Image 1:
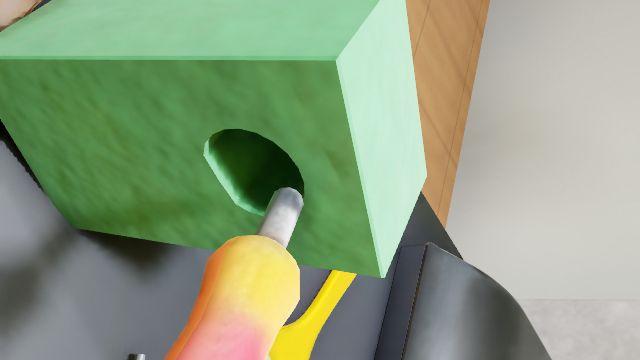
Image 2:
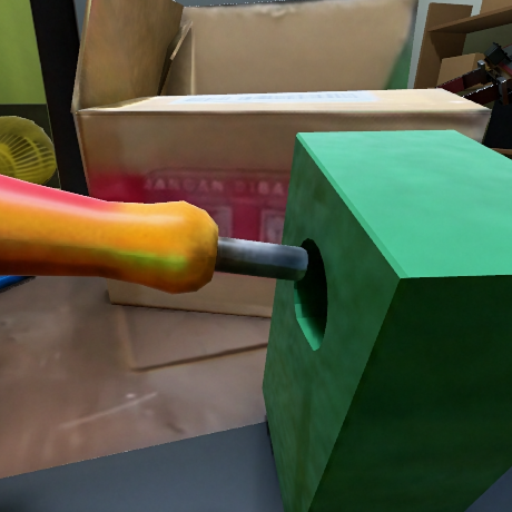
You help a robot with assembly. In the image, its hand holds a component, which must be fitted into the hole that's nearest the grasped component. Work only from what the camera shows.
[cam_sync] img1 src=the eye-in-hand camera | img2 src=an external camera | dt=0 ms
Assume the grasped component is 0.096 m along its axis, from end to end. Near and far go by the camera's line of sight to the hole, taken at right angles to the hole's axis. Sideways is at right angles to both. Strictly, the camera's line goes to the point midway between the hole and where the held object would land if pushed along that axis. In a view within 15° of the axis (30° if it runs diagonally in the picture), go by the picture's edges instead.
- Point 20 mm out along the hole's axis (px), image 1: [201, 244]
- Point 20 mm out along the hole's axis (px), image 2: [209, 297]
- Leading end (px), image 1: [289, 197]
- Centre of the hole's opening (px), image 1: [252, 175]

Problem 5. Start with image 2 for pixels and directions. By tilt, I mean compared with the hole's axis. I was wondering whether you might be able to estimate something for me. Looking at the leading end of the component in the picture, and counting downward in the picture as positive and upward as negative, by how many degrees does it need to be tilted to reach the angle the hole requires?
-8°
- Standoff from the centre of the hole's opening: 0.0031 m
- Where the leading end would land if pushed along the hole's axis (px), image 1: [295, 187]
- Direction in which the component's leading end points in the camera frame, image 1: [0.23, -0.60, 0.76]
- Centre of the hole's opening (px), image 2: [308, 294]

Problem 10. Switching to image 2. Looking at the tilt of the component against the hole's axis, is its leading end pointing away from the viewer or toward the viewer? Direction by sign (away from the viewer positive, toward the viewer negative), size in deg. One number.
+4

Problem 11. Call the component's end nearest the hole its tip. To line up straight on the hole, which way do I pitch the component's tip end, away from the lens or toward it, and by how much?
Toward the lens, 4°
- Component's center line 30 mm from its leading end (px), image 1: [236, 318]
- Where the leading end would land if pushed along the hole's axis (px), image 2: [319, 264]
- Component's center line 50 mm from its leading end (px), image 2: [14, 227]

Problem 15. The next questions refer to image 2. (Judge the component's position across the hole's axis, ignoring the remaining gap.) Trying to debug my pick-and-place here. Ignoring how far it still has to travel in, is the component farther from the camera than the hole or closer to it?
Closer

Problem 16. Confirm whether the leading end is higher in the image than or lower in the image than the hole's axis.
Higher

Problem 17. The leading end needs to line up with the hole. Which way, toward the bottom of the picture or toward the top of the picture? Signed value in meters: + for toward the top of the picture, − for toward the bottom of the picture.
-0.0058
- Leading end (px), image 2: [302, 264]

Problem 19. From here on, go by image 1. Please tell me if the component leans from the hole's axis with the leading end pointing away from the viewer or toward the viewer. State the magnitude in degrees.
Away, 8 degrees

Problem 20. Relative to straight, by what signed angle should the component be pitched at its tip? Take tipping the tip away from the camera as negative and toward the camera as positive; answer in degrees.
+8°
